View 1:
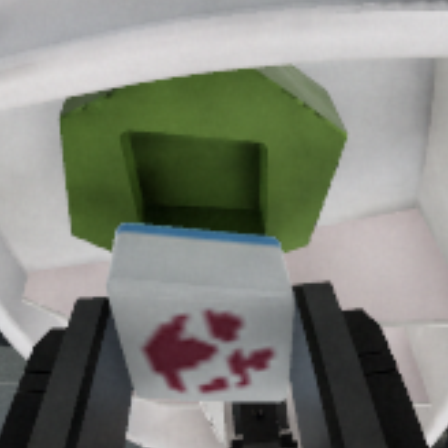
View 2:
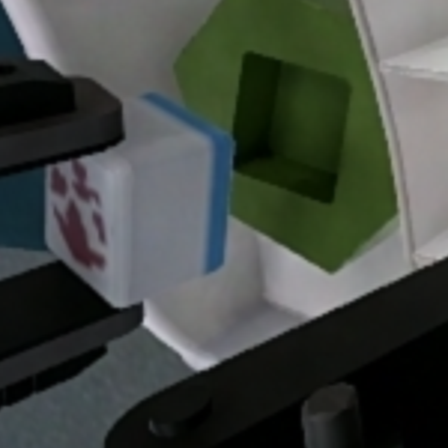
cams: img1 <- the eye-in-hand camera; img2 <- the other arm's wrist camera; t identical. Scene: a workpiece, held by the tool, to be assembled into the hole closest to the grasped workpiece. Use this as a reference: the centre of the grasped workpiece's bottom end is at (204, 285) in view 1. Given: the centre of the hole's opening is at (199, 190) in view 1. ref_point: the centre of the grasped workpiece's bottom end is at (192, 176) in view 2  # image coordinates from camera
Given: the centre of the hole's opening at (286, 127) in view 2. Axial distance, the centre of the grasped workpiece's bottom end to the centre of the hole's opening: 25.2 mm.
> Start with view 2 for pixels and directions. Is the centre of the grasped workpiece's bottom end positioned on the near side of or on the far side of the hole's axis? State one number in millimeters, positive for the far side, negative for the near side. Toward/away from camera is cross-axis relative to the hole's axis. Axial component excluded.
-2.6
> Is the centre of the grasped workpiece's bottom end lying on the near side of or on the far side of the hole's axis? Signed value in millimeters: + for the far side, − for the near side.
-2.6
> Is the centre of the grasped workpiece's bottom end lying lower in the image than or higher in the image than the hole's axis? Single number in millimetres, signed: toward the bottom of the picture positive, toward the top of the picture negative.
1.9
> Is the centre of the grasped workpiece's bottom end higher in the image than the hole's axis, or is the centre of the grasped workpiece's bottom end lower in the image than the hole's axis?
lower
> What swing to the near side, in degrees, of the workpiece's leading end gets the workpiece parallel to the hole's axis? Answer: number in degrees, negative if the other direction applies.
-10
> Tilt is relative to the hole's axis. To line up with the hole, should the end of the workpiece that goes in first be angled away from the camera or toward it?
away
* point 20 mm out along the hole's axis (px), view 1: (203, 255)
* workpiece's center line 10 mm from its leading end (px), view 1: (206, 320)
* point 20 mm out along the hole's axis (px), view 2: (204, 161)
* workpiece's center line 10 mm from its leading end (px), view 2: (134, 194)
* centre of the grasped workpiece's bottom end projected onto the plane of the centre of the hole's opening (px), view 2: (297, 131)
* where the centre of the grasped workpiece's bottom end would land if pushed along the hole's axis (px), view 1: (199, 200)
